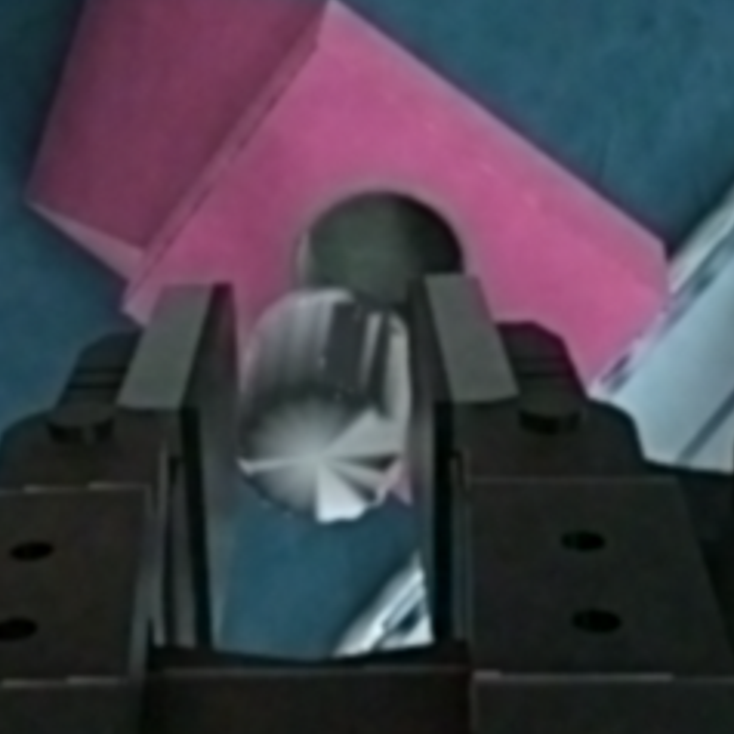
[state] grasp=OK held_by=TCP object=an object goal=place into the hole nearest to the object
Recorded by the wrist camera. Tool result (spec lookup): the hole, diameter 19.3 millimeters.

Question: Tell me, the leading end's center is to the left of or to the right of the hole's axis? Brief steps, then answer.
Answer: Leading end at (332, 360), hole at (380, 269)
Gap along the axis ≈ 28.2 mm
Pushed straight in, it lands at (354, 244)
Its miss has a component of 29.9 px left
Scale that way ≈ 8.69 px/mm
Offset = 29.9 / 8.69 = 3.4 mm
Final answer: Left
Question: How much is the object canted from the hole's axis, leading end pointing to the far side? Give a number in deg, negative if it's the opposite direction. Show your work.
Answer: If it were straight, the object would be seen about 29° from end-on
It's seen about 30° from end-on
Its rear end leans 30 - 29 = 1° to the far side, so its leading end points to the near side
Final answer: -1
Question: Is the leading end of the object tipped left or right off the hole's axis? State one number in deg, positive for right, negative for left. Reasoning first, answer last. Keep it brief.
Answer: Leading end at (332, 360)
10 mm back along its center line: (324, 412)
If it were straight, that would be at (323, 410)
The difference has a component of 1.8 px right
At about 10.47 px/mm, that's 1.8 / 10.47 = 0.2 mm
Its rear end leans asin(0.2 / 10) = 1° that way, so its leading end points left
Final answer: -1
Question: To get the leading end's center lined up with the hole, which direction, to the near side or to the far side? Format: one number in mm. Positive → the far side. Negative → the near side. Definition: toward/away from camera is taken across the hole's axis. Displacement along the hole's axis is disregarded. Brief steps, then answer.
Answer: Leading end at (332, 360), hole at (380, 269)
Gap along the axis ≈ 28.2 mm
Pushed straight in, it lands at (354, 244)
Its miss has a component of 20.3 px to the near side
Scale that way ≈ 7.95 px/mm
Offset = 20.3 / 7.95 = 2.6 mm
Final answer: 2.6
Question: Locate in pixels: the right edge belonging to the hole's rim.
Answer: (463, 282)
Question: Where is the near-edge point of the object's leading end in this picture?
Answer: (344, 285)
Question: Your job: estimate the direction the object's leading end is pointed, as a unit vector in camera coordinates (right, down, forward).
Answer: [0.12, -0.56, 0.82]
